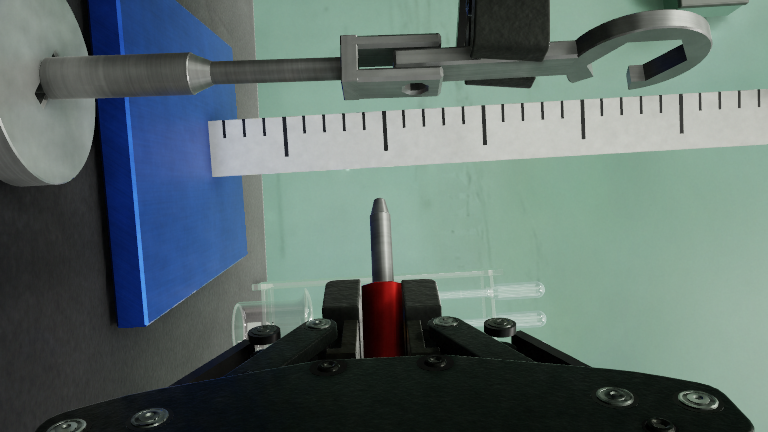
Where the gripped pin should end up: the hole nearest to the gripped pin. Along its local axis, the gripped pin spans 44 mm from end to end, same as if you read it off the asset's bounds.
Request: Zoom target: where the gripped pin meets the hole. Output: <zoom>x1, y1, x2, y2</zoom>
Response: <zoom>190, 0, 560, 370</zoom>
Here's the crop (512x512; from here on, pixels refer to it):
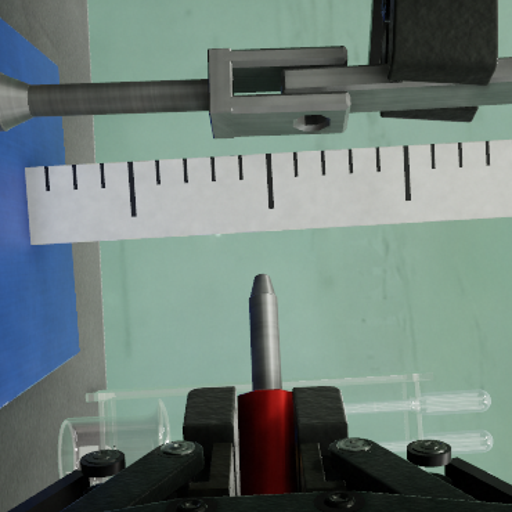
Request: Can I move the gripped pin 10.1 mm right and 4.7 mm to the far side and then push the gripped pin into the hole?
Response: Not yet. Tilt the gripped pin's back end 6.3 deg to the far side, pivoting on its leading end. Then make that move, and push it straight in.
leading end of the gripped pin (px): (262, 275)
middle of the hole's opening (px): (311, 122)
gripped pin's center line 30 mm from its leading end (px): (269, 446)
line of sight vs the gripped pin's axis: 68.0 deg
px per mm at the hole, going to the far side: 2.3
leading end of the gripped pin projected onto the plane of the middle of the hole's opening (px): (256, 113)
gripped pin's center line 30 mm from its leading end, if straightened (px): (267, 448)
